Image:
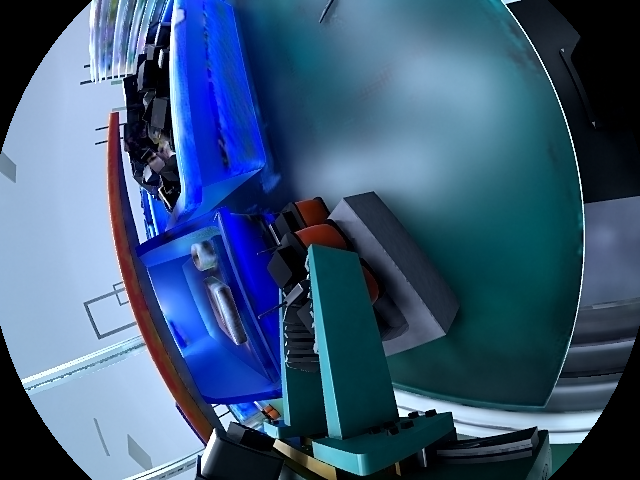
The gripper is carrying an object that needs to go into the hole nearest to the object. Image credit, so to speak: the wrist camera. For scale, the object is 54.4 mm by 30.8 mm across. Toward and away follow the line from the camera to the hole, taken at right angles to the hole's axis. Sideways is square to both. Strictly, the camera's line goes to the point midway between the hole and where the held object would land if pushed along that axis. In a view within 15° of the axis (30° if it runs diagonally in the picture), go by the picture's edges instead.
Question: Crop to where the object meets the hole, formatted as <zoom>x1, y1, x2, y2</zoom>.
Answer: <zoom>200, 120, 470, 390</zoom>
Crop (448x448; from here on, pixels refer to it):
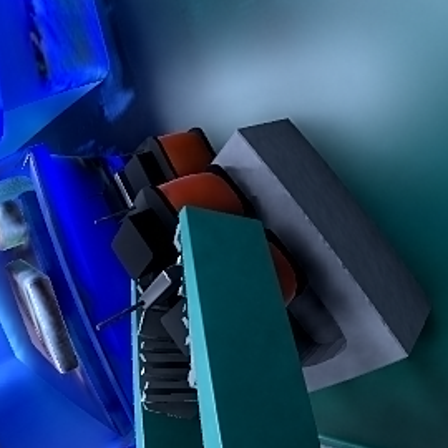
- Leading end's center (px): (240, 241)
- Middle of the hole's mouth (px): (280, 302)
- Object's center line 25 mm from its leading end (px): (189, 271)
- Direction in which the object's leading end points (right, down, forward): [0.69, -0.28, 0.67]
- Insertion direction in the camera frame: [0.69, -0.27, 0.67]

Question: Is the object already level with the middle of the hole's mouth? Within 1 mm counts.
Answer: No
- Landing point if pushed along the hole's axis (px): (248, 236)

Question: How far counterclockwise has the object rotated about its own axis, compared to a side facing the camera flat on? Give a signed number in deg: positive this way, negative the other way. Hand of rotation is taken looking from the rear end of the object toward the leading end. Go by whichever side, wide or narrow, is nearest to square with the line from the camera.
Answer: 9

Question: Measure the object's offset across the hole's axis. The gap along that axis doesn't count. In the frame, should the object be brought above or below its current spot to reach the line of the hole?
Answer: Below

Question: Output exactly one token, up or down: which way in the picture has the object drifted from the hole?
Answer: up
